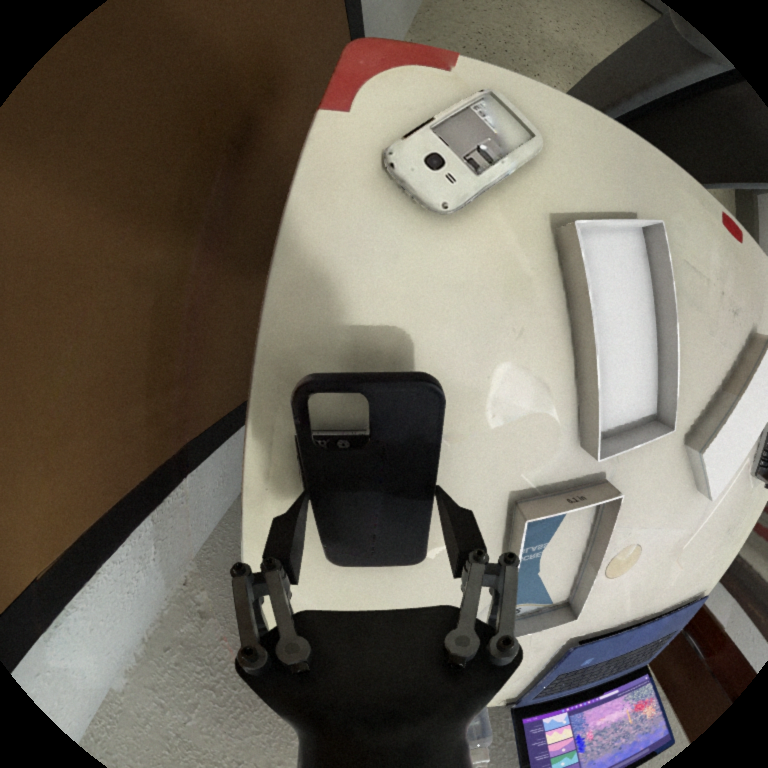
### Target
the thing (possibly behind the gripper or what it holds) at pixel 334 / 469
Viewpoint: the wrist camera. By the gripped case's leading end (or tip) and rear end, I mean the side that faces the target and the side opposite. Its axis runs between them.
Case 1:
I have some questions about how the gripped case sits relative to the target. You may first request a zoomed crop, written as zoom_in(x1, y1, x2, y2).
zoom_in(140, 270, 550, 680)
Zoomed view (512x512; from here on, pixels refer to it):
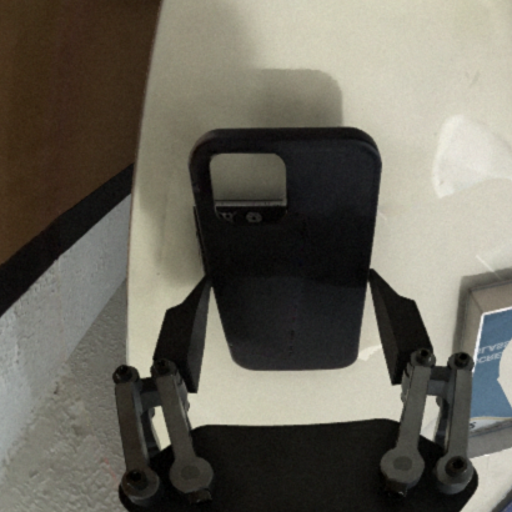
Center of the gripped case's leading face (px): x=290, y=271
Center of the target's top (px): x=242, y=249
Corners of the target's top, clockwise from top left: x=190, y=203, x=288, y=203, x=292, y=290, x=202, y=287
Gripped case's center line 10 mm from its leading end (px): x=290, y=287
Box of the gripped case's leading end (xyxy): [187, 122, 378, 356]
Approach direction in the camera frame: [0.02, -0.24, 0.97]
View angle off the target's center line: 31°
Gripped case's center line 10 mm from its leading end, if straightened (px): x=289, y=283
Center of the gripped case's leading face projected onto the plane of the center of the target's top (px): x=292, y=249
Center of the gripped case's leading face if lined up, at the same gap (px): x=235, y=271
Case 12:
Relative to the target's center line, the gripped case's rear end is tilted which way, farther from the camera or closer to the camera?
Farther
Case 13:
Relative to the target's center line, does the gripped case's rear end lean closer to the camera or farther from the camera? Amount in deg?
Farther, 14°
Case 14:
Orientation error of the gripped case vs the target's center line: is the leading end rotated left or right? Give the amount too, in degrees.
Left, 7°
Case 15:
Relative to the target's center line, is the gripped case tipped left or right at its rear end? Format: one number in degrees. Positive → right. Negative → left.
7
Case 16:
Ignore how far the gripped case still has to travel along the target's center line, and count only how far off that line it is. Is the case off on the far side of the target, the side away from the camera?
No
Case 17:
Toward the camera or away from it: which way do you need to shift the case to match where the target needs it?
Away
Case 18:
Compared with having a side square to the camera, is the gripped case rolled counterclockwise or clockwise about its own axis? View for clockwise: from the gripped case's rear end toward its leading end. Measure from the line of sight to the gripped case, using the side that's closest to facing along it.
Counterclockwise
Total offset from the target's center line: 0.0269 m
